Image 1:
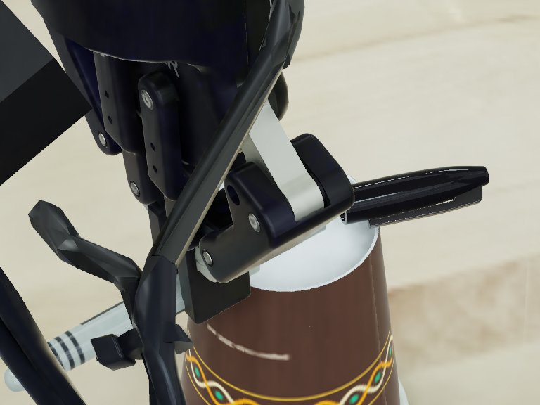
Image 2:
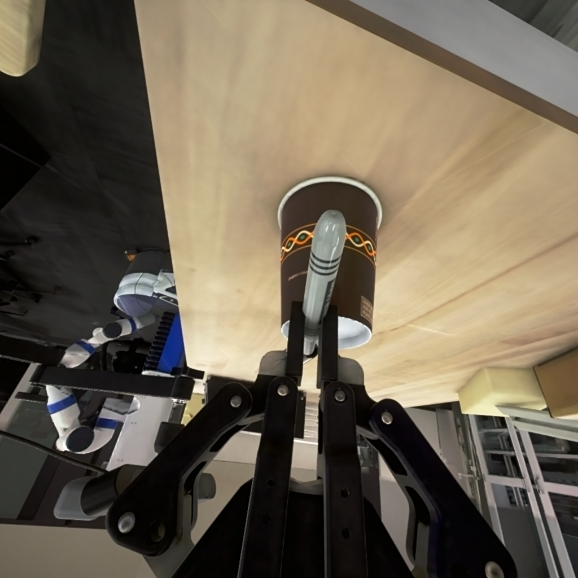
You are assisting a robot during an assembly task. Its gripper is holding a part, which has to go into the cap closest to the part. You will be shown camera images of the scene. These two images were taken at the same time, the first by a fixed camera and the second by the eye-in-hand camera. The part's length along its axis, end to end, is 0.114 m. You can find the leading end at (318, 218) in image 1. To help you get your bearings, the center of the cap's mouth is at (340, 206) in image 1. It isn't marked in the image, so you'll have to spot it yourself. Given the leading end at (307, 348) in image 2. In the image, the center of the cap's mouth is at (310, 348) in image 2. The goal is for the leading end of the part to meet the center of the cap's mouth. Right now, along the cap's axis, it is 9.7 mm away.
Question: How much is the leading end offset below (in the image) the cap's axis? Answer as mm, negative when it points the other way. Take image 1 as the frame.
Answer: 2
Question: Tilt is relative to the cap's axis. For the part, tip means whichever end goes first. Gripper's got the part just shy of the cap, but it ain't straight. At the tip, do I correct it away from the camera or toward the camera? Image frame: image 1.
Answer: Toward
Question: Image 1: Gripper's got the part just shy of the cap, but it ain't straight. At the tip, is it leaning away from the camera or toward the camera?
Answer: Away
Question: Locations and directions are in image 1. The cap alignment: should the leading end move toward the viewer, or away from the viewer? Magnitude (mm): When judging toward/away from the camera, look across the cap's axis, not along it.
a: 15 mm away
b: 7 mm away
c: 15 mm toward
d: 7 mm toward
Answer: b
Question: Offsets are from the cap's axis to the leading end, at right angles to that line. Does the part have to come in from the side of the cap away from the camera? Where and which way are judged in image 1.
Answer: No
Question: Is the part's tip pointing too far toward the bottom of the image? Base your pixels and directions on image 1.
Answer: No
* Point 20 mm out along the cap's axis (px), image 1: (282, 219)
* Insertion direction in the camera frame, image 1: [0.96, -0.21, 0.17]
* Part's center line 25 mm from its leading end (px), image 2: (310, 333)
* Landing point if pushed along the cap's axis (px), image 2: (301, 352)
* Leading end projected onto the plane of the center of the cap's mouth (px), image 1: (346, 211)
